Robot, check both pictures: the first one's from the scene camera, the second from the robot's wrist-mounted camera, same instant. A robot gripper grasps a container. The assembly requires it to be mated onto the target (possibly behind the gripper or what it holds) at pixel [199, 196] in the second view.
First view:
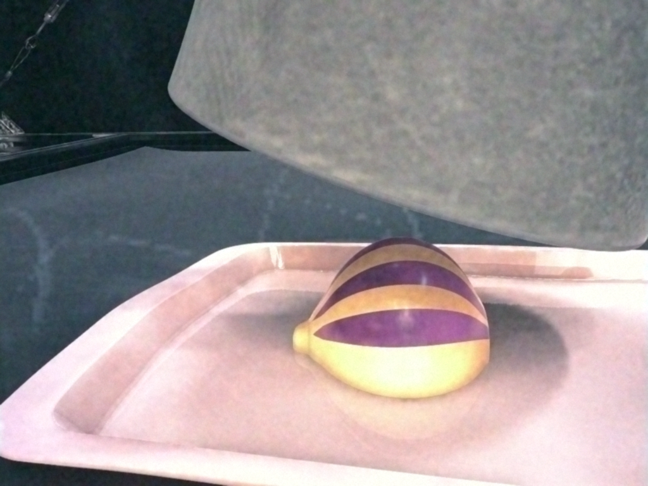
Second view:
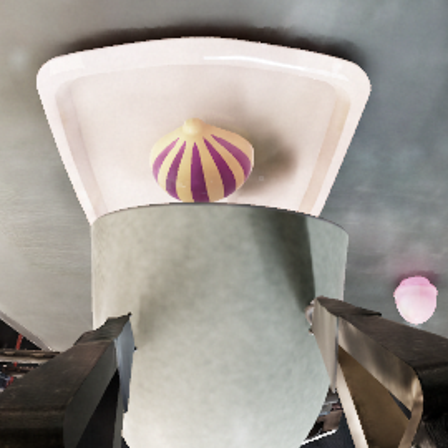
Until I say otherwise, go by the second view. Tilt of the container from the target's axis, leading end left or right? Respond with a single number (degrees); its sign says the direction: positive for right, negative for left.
0
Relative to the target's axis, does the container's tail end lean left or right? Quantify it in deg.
0 deg
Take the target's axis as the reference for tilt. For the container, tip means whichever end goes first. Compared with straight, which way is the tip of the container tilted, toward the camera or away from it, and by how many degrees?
Toward the camera, 19°
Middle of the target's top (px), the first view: (400, 243)
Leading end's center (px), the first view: (403, 154)
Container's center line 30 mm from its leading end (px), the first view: (442, 40)
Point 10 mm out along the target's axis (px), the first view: (401, 205)
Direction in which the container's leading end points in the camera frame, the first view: [-0.29, 0.90, 0.32]
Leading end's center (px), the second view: (219, 233)
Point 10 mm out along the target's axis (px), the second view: (198, 213)
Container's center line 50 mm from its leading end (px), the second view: (216, 335)
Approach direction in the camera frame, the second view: [0.02, -0.95, 0.32]
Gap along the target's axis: 21.5 mm
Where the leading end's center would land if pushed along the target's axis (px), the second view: (220, 196)
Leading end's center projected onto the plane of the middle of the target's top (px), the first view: (403, 233)
